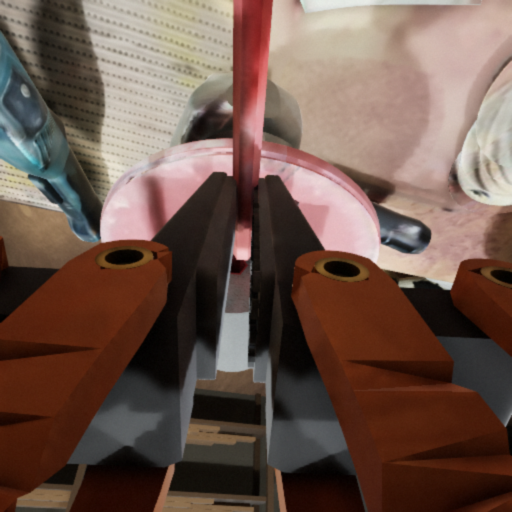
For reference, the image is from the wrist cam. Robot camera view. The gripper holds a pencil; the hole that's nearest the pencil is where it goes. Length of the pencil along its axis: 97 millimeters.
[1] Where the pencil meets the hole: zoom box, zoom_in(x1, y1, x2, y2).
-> zoom_in(200, 180, 310, 290)
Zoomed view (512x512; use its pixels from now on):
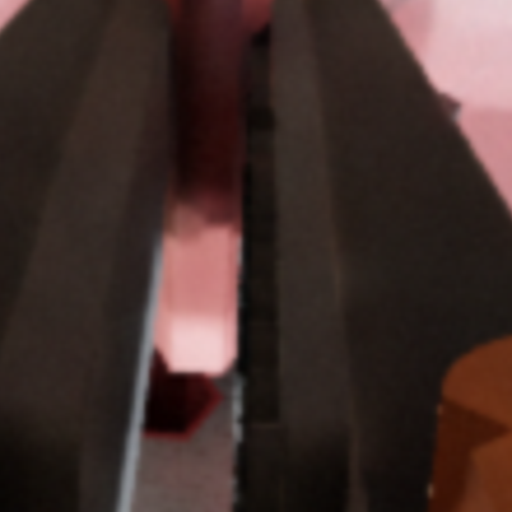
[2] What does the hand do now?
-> Move the pencil 3.0 mm to the left and 3.7 mm toward the viewer. Then guide it straight in.
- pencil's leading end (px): (199, 338)
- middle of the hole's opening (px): (158, 393)
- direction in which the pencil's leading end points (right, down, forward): [-0.05, 0.61, 0.79]
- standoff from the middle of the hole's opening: 2.3 mm
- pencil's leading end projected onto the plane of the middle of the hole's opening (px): (198, 357)
